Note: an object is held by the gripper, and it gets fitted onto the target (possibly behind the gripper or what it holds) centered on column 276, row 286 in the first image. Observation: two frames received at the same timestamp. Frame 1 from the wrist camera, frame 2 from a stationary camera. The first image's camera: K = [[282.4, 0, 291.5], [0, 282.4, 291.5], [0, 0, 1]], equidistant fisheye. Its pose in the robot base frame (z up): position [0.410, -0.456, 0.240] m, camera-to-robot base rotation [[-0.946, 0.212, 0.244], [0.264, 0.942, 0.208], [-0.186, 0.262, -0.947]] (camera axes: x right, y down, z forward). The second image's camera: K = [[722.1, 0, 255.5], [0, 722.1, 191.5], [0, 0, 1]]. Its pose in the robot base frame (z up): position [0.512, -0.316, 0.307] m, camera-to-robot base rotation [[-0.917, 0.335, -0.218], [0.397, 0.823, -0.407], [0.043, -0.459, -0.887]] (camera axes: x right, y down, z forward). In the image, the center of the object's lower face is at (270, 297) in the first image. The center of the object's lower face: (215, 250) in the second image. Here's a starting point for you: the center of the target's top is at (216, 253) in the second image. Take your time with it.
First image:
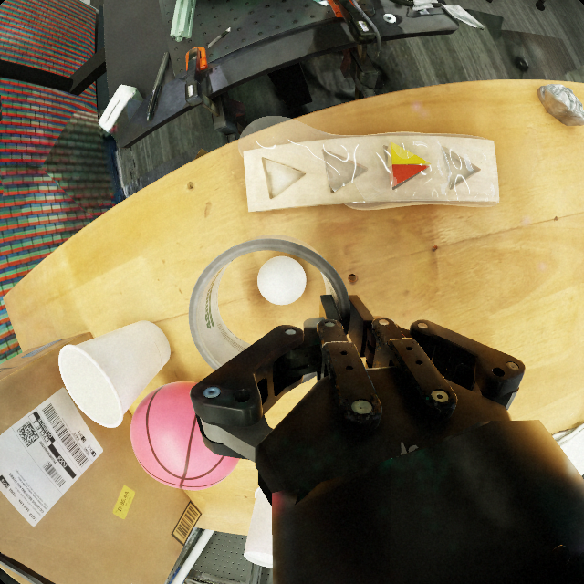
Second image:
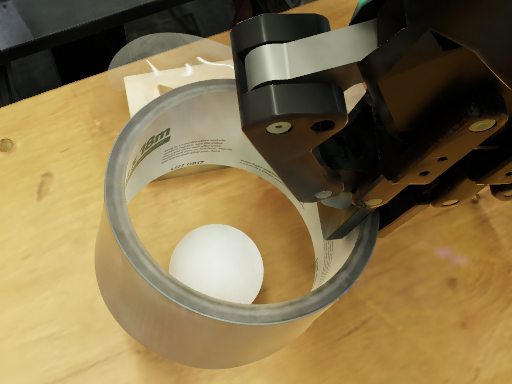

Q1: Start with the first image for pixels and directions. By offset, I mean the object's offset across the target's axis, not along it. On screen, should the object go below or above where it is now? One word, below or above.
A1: above
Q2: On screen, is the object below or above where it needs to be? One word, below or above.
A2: below
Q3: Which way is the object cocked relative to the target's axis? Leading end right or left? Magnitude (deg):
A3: Left, 12°
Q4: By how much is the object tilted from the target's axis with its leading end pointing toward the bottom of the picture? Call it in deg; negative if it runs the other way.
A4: 1
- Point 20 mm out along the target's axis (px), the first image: (269, 293)
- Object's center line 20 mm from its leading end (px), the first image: (268, 305)
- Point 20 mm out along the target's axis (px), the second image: (215, 233)
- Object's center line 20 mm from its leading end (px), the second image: (226, 226)
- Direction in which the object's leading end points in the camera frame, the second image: [-0.24, 0.49, 0.84]
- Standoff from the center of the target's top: 14 mm
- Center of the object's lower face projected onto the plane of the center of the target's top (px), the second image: (215, 264)
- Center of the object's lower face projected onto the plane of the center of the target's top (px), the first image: (275, 292)
